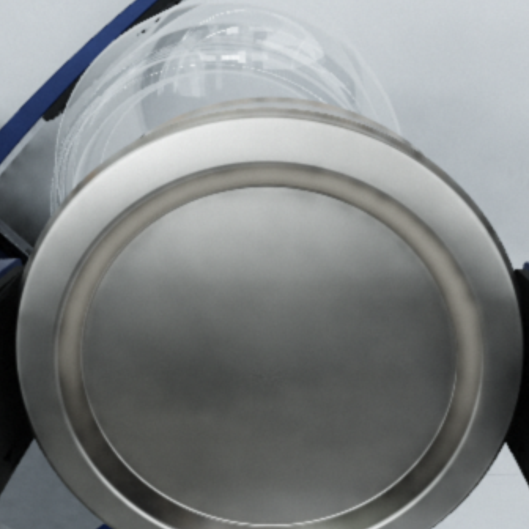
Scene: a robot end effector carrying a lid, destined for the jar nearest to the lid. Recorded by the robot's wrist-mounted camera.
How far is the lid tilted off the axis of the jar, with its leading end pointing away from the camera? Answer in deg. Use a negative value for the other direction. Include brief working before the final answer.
If it were straight, the lid would be seen about 36° from end-on
It's seen about 22° from end-on
Its tail end leans 36 - 22 = 14° towards the camera, so its leading end points away from the camera
So: +14
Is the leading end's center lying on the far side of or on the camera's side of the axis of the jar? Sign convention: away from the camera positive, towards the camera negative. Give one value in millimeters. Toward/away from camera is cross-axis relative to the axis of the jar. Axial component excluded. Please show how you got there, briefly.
Leading end at [270, 331], jar at [212, 227]
Gap along the axis ≈ 16.4 mm
Pushed straight on, it lands at [273, 278]
Its miss has a component of 42.2 px away from the camera
Scale that way ≈ 4.86 px/mm
Offset = 42.2 / 4.86 = 8.7 mm
So: +8.7
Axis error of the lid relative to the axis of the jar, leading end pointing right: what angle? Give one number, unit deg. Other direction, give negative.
+2
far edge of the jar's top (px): [199, 361]
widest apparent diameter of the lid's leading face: 441 px
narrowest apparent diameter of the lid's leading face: 411 px
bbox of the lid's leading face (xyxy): [52, 97, 492, 509]
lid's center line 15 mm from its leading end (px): [268, 372]
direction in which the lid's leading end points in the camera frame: [0.01, -0.47, 0.88]
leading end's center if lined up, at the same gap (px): [200, 275]
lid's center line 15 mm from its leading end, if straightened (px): [267, 394]
